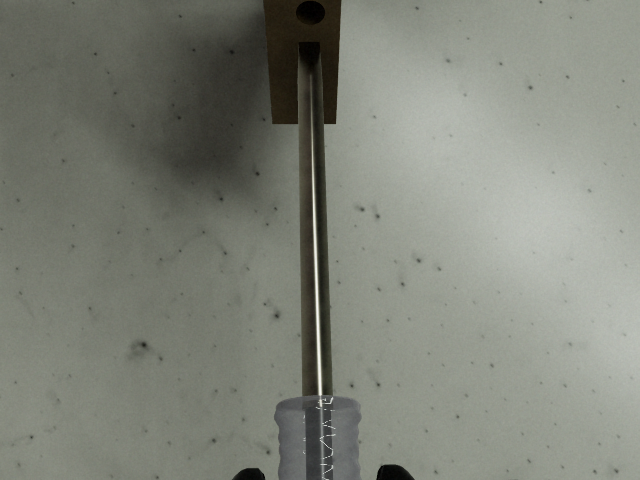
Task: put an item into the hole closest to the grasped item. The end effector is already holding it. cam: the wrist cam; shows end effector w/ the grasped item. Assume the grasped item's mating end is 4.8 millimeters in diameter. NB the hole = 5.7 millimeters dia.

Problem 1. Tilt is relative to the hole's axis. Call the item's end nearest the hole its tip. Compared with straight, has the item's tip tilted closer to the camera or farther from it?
Closer to the camera.
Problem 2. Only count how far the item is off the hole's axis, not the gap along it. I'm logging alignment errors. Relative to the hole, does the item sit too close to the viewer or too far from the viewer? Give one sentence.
It sits too far from the viewer.
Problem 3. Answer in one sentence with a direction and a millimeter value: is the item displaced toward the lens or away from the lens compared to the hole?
It is displaced 5 mm away from the lens.
